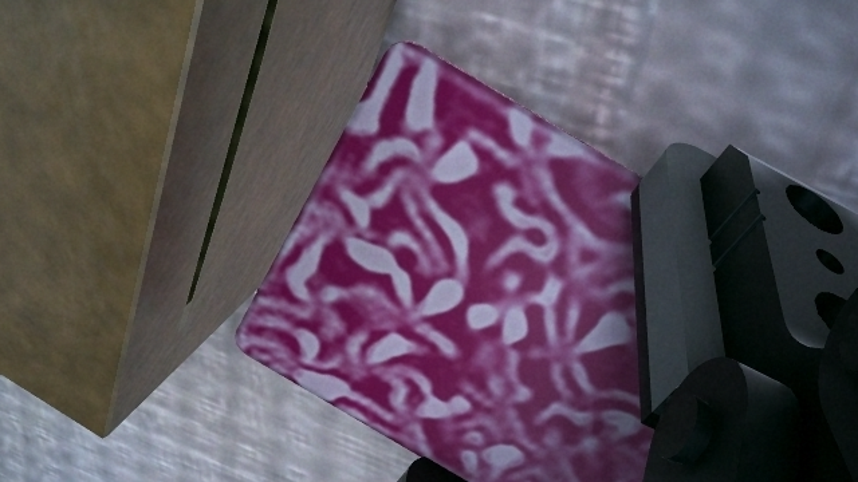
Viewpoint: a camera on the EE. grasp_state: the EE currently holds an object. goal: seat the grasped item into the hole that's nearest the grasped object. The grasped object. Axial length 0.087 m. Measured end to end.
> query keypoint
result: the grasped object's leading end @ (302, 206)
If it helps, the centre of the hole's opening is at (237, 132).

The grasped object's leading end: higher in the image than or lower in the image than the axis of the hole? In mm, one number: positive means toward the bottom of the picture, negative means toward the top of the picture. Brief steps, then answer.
Leading end at (302, 206), hole at (237, 132)
Gap along the axis ≈ 9.9 mm
Pushed straight in, it lands at (237, 169)
Its miss has a component of 31.9 px toward the bottom of the picture
Scale that way ≈ 8.07 px/mm
Offset = 31.9 / 8.07 = 4.0 mm
Final answer: 4.0

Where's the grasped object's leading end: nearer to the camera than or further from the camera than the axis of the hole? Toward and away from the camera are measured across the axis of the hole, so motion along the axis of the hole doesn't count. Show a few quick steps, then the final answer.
Leading end at (302, 206), hole at (237, 132)
Gap along the axis ≈ 9.9 mm
Pushed straight in, it lands at (237, 169)
Its miss has a component of 17.9 px further from the camera
Scale that way ≈ 2.71 px/mm
Offset = 17.9 / 2.71 = 6.6 mm
Final answer: further

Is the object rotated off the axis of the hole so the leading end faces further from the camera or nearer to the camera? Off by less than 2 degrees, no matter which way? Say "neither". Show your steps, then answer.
If it were straight, the object would be seen about 75° from end-on
It's seen about 87° from end-on
Its back end leans 87 - 75 = 12° further from the camera, so its leading end points nearer to the camera
Final answer: nearer

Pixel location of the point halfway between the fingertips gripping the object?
(580, 379)

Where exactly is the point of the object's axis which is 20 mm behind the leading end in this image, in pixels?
(438, 286)

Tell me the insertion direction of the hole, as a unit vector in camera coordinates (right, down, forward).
[-0.86, -0.49, 0.13]

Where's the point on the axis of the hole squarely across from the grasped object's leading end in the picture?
(306, 172)
